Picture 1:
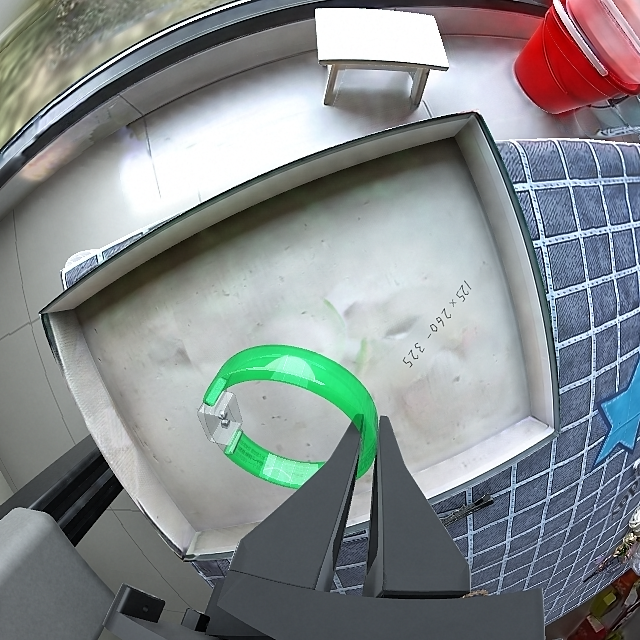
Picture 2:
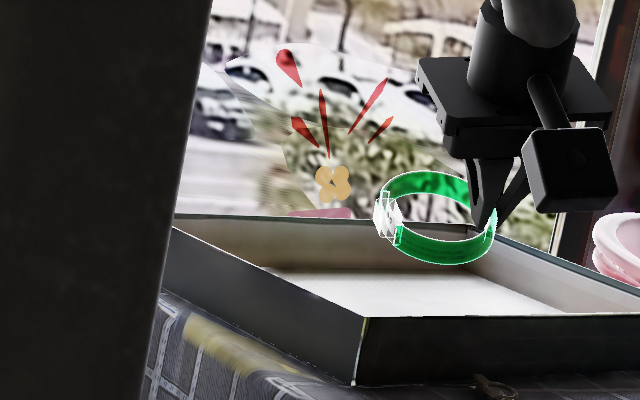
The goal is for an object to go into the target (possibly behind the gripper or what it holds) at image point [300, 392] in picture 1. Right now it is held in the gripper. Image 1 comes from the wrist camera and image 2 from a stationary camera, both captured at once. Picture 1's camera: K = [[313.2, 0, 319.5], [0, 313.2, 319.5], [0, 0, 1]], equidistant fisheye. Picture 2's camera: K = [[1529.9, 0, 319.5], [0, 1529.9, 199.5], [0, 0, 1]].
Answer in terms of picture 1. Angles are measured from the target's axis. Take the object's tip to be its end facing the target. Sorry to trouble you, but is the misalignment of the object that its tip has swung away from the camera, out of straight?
No
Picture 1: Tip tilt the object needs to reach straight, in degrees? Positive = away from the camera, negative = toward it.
+25°
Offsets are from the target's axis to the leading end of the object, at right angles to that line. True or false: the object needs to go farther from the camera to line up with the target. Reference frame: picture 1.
False
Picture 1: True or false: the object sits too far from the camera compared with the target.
True
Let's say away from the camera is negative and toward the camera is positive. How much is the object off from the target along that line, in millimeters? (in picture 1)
-2 mm
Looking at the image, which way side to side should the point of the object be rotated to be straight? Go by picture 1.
Left
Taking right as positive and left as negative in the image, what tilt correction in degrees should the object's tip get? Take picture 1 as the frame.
-6°
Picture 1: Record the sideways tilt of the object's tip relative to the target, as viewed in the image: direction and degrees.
Right, 6°
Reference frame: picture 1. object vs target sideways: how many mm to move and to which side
1 mm, right
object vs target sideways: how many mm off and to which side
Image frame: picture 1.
1 mm, left
